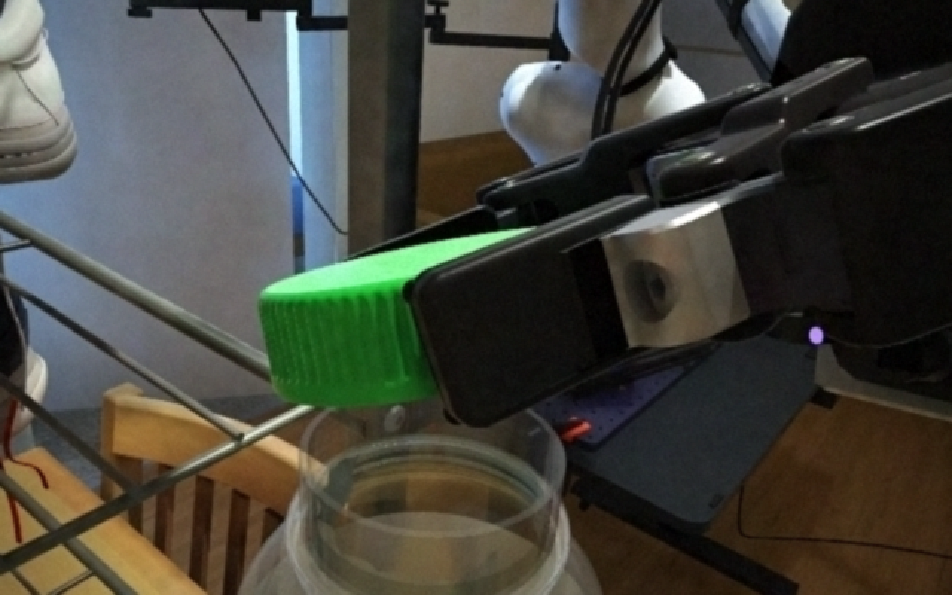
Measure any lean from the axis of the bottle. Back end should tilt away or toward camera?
toward
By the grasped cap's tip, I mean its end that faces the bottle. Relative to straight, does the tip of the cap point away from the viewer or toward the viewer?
toward
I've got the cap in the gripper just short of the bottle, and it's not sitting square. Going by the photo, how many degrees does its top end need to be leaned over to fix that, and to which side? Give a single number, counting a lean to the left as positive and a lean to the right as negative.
-14°
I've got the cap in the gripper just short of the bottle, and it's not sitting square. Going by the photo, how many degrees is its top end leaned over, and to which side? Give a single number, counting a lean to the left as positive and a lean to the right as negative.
14°
